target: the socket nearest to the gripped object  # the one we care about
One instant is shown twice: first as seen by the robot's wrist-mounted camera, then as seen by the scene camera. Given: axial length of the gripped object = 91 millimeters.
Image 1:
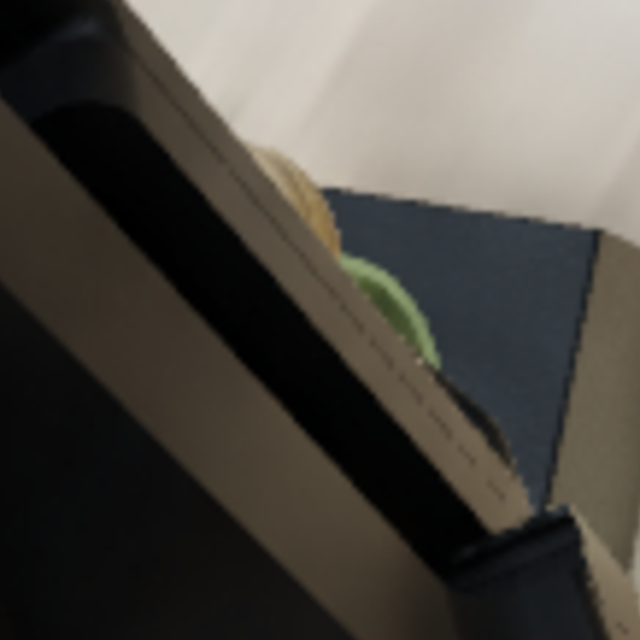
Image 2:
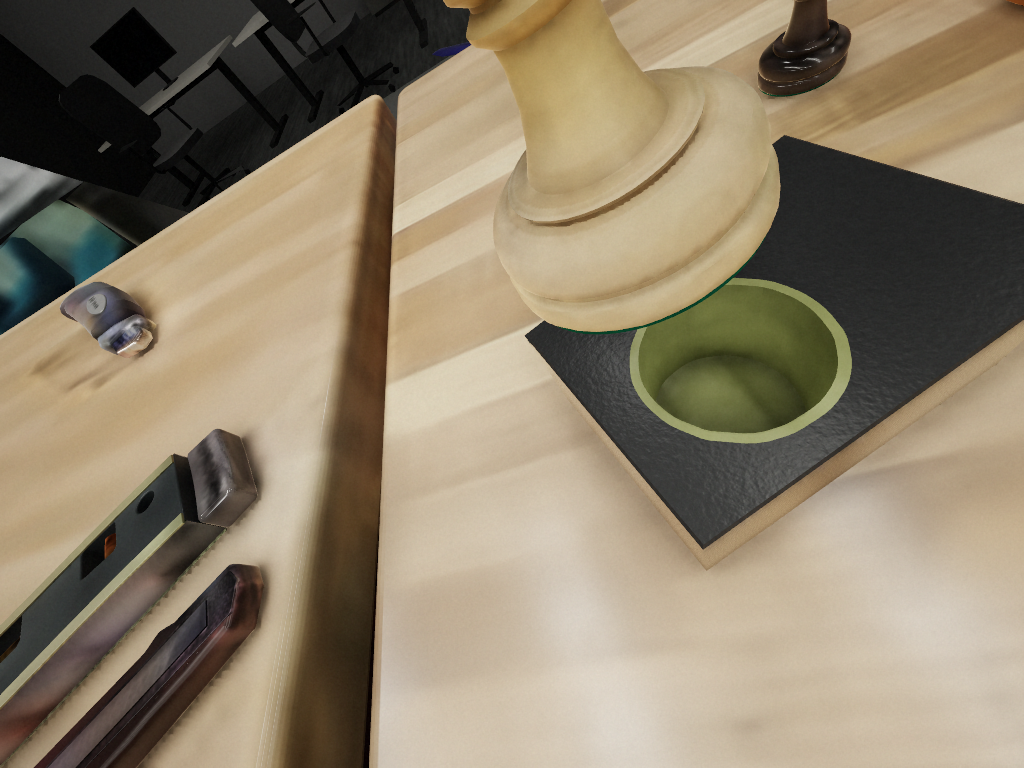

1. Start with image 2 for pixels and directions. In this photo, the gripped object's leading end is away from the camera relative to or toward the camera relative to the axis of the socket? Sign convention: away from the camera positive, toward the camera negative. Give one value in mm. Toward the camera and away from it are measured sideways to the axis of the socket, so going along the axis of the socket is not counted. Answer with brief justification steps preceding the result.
Image 2: leading end at [629, 233], socket at [727, 352]
Image 1: leading end at [223, 266], socket at [317, 380]
Let g be the gap along the axis, d the offset away from image 2's camera, and s the offset to the right in image 2
s ≈ -11.8 mm
In image 2 it looks 14.4 mm out along the axis: 0.53 g + 0.84 d + 0.11 s = 14.4
In image 1 it looks 13.2 mm out along the axis: 0.47 g - 0.66 d + 0.58 s = 13.2
Solving: g = 36.5 mm, d = -4.4 mm
Final answer: -4.4
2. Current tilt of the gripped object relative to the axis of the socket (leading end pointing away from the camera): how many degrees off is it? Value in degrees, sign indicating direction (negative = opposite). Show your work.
If it were straight, the gripped object would be seen about 49° from end-on
It's seen about 51° from end-on
Its tail end leans 51 - 49 = 2° away from the camera, so its leading end points toward the camera
Final answer: -2
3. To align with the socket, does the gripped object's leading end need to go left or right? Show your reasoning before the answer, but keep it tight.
Leading end at [629, 233], socket at [727, 352]
Gap along the axis ≈ 36.6 mm
Pushed straight in, it lands at [661, 376]
Its miss has a component of 68.0 px left
Scale that way ≈ 5.76 px/mm
Offset = 68.0 / 5.76 = 11.8 mm
Final answer: right
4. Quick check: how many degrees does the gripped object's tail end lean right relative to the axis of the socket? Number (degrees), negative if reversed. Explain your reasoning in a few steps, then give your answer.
Leading end at [629, 233]
20 mm back along its center line: [558, 60]
If it were straight, that would be at [588, 46]
The difference has a component of 33.5 px left
At about 12.66 px/mm, that's 33.5 / 12.66 = 2.6 mm
Its tail end leans asin(2.6 / 20) = 7° that way, so its leading end points right
Final answer: -7
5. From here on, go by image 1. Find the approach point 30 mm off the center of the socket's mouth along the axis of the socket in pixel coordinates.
[204, 360]
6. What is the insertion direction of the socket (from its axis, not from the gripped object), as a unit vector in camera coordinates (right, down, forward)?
[0.58, 0.19, 0.79]
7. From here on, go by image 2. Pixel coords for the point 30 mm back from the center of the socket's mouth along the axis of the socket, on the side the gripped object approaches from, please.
[733, 227]
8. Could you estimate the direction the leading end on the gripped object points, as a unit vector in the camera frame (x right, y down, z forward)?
[0.52, 0.46, 0.72]
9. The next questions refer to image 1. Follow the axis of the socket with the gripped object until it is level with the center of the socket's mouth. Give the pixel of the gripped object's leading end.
[360, 302]
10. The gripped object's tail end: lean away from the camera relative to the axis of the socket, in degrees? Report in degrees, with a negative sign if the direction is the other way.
-5
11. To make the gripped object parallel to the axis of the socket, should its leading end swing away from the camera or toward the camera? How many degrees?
toward, 5°
